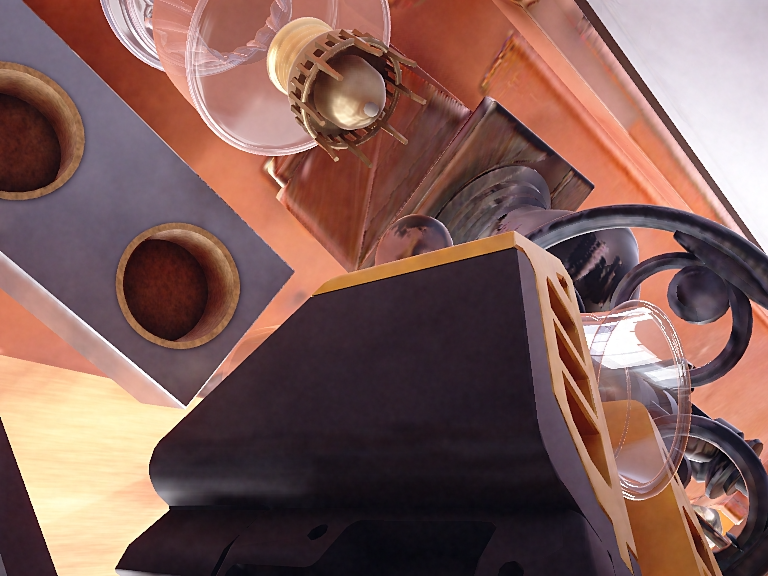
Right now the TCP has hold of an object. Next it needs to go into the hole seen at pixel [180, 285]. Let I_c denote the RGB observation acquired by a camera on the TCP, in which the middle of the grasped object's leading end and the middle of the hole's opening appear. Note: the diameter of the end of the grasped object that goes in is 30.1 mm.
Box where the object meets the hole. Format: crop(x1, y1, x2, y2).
crop(60, 126, 510, 576)
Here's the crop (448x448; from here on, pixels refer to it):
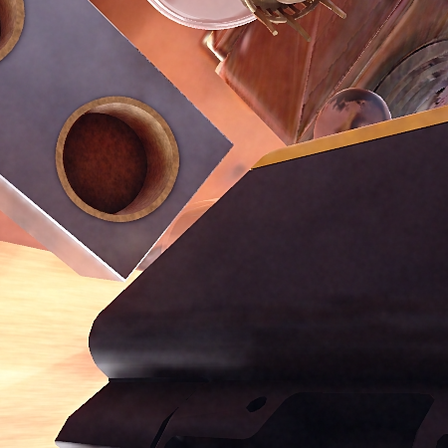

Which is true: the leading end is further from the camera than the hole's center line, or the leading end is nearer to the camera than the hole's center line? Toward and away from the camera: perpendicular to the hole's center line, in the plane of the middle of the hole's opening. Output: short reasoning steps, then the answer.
Leading end at (207, 253), hole at (119, 158)
Gap along the axis ≈ 26.2 mm
Pushed straight in, it lands at (168, 251)
Its miss has a component of 40.5 px further from the camera
Scale that way ≈ 3.37 px/mm
Offset = 40.5 / 3.37 = 12.0 mm
=> further

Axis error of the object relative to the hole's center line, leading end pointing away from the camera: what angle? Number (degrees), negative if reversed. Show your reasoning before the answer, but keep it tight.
Leading end at (207, 253)
10 mm back along its center line: (230, 254)
If it were straight, that would be at (224, 254)
The difference has a component of 5.6 px further from the camera
At about 3.61 px/mm, that's 5.6 / 3.61 = 1.6 mm
Its tail end leans asin(1.6 / 10) = 9° that way, so its leading end points nearer to the camera
=> -9

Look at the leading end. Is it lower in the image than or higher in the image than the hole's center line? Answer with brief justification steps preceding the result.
Leading end at (207, 253), hole at (119, 158)
Gap along the axis ≈ 26.2 mm
Pushed straight in, it lands at (168, 251)
Its miss has a component of 97.6 px toward the bottom of the picture
Scale that way ≈ 3.5 px/mm
Offset = 97.6 / 3.5 = 27.9 mm
=> lower

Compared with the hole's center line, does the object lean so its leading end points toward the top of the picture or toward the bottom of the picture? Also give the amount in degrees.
up, 2°

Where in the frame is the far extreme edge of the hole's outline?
(172, 155)

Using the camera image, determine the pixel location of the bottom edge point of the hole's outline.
(124, 214)

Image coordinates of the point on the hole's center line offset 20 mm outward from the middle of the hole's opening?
(145, 151)
